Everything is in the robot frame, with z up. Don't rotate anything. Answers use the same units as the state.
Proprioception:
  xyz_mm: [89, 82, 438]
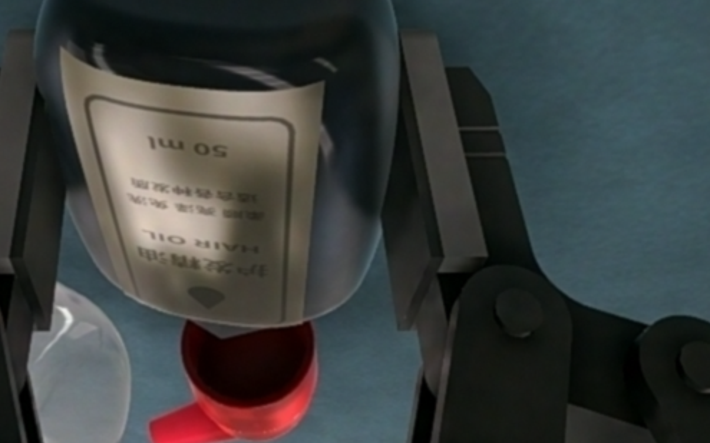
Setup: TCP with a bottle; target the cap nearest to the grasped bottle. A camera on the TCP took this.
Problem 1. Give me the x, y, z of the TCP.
[89, 82, 438]
